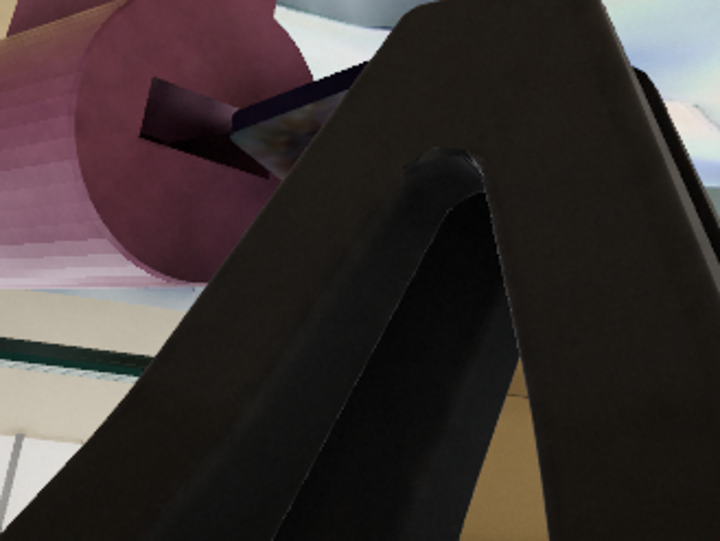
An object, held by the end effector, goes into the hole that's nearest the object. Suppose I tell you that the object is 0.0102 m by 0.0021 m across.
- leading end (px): [264, 155]
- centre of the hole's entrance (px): [213, 130]
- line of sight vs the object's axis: 58.4°
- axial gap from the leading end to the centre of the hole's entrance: 3.1 mm
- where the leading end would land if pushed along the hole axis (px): [241, 159]
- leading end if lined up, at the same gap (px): [236, 126]

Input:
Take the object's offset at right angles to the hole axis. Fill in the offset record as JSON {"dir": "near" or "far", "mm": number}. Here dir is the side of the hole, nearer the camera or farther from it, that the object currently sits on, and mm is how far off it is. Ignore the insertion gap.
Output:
{"dir": "far", "mm": 2.5}

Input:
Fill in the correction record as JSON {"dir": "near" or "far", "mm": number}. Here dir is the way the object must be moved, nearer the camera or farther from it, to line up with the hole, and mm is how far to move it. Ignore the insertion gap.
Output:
{"dir": "near", "mm": 2.5}

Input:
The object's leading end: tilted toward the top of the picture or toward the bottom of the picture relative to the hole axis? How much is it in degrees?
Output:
9.9° down

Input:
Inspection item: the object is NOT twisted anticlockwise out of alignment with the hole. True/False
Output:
True

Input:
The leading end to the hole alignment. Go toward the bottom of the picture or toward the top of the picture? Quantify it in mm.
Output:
2.7 mm up

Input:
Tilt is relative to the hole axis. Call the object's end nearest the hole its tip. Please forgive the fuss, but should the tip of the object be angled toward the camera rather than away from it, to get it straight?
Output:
No

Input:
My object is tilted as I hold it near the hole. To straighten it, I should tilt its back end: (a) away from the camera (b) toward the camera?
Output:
b
